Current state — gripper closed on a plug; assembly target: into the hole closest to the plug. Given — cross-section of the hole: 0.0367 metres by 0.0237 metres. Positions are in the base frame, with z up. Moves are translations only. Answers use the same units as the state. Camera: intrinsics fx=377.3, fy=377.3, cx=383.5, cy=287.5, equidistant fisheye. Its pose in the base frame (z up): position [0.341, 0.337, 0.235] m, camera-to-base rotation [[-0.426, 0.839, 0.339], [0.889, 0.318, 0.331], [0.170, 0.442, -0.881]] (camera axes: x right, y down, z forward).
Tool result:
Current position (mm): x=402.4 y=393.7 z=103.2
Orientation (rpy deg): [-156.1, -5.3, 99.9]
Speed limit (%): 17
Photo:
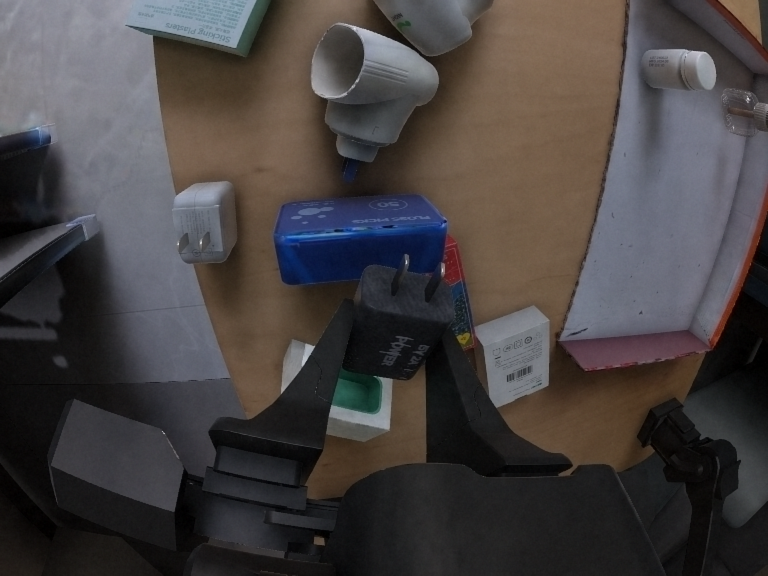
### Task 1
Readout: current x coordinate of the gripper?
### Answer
402.4
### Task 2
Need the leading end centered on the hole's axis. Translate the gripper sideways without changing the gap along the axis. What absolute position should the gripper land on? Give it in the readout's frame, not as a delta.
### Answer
x=399.9 y=404.1 z=98.7
